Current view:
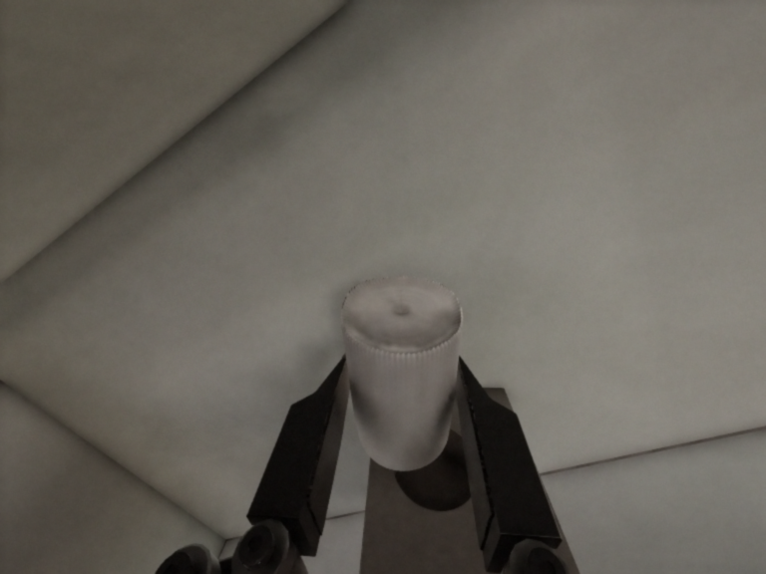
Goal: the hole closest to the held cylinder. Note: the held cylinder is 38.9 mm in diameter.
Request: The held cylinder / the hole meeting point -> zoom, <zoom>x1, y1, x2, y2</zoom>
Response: <zoom>230, 204, 600, 574</zoom>
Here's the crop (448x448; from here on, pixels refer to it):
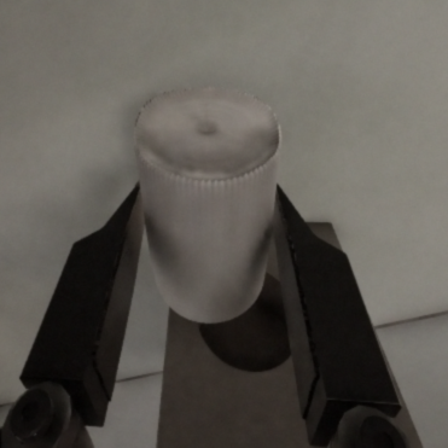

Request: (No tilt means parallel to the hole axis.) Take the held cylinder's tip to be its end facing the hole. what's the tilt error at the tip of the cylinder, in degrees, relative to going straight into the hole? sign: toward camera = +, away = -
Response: -7°
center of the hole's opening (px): [247, 311]
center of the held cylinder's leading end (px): [208, 266]
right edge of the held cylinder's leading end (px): [264, 272]
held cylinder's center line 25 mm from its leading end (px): [207, 221]
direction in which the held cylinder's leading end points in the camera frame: [0.05, 0.82, 0.57]
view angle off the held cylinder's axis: 30°
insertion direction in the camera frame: [0.03, 0.89, 0.46]

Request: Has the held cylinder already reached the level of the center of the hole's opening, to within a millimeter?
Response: no
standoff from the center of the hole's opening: 26 mm
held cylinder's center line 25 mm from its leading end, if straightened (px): [208, 212]
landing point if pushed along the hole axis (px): [208, 311]
